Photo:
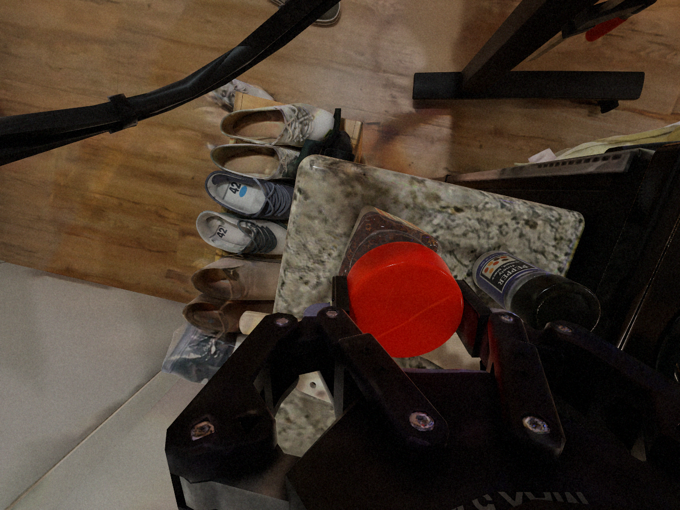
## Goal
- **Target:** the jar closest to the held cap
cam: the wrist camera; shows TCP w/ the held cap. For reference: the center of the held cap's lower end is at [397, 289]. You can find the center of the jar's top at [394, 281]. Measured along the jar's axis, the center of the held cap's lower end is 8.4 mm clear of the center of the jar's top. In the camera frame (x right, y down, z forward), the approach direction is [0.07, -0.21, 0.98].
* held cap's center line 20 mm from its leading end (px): [403, 312]
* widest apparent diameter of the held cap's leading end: 107 px
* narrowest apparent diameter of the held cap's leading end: 90 px
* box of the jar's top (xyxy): [349, 236, 440, 323]
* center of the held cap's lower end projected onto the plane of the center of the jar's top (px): [395, 285]
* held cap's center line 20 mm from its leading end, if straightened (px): [401, 303]
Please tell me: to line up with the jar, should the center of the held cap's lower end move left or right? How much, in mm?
0 mm
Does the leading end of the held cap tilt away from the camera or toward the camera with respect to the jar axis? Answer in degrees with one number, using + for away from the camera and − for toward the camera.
-14.1
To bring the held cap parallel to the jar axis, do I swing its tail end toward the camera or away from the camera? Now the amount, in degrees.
toward, 14.1°
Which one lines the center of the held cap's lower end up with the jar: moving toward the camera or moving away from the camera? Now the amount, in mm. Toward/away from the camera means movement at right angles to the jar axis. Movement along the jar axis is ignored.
toward, 2 mm
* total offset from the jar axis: 2 mm
